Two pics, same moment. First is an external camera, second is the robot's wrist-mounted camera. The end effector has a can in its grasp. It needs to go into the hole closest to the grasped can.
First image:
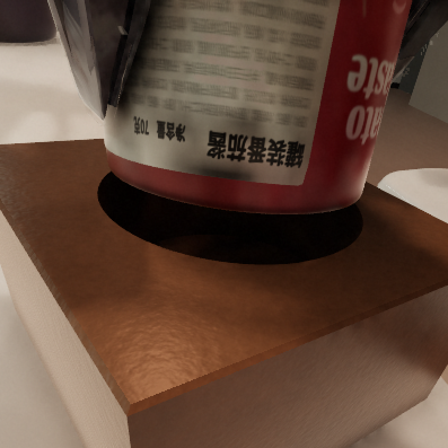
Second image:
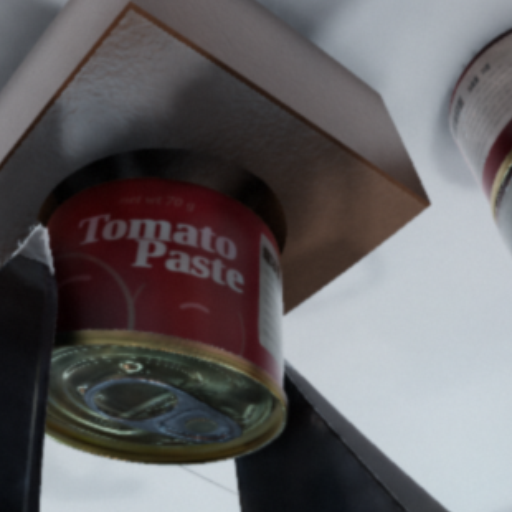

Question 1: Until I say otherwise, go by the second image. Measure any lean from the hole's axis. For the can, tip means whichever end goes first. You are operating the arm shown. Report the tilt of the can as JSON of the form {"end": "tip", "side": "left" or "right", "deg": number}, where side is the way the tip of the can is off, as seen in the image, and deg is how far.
{"end": "tip", "side": "right", "deg": 7}
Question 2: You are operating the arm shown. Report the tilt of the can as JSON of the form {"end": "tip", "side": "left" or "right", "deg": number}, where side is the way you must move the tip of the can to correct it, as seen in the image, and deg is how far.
{"end": "tip", "side": "left", "deg": 7}
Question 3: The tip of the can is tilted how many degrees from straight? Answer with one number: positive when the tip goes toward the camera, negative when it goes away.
+3°
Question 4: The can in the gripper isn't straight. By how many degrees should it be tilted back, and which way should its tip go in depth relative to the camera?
3°, tip away from the camera
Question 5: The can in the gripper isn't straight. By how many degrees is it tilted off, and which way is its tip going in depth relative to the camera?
3°, tip toward the camera
